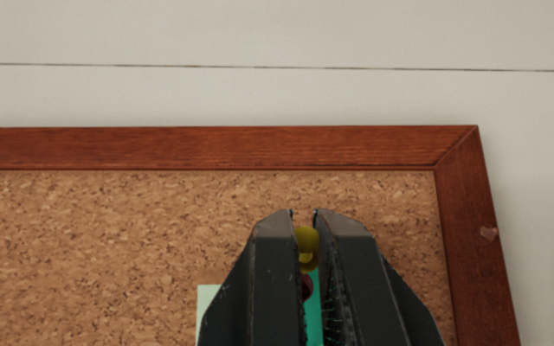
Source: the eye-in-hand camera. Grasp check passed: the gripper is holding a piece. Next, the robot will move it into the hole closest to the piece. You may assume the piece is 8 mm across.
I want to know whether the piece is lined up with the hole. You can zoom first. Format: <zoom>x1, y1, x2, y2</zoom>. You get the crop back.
<zoom>240, 210, 350, 320</zoom>
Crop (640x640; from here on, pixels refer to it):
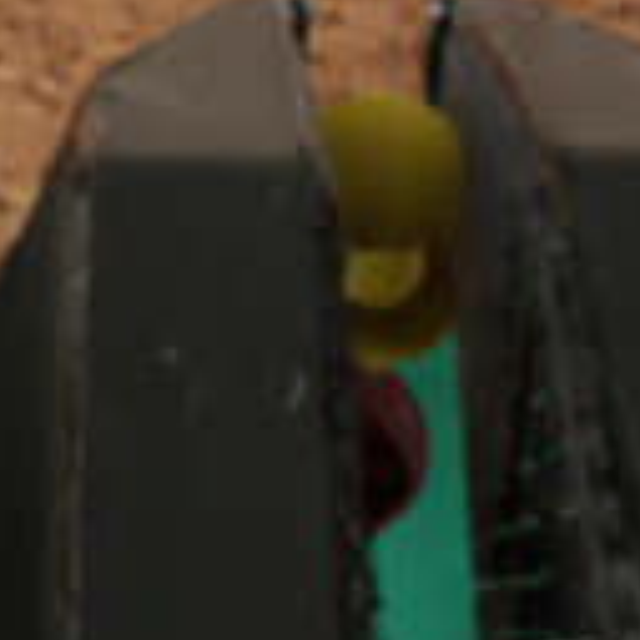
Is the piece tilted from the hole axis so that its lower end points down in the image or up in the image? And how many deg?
down, 10°
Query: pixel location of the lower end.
(373, 374)
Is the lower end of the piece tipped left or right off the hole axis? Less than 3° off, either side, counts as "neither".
neither
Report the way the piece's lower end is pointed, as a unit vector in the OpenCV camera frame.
[0.04, 0.56, 0.83]
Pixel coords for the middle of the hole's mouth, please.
(332, 445)
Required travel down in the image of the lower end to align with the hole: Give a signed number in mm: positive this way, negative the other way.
2.5
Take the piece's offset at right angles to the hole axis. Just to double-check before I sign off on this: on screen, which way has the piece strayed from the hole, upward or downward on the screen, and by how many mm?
Upward, 2.5 mm
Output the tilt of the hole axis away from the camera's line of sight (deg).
9°
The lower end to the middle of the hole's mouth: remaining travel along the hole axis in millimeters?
Can't tell exactly from nearly end-on: about 2 to 16 mm. A side view would settle it.
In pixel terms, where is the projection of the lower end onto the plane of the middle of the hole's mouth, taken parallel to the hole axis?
(372, 393)
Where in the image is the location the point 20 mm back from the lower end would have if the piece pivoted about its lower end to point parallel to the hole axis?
(378, 281)
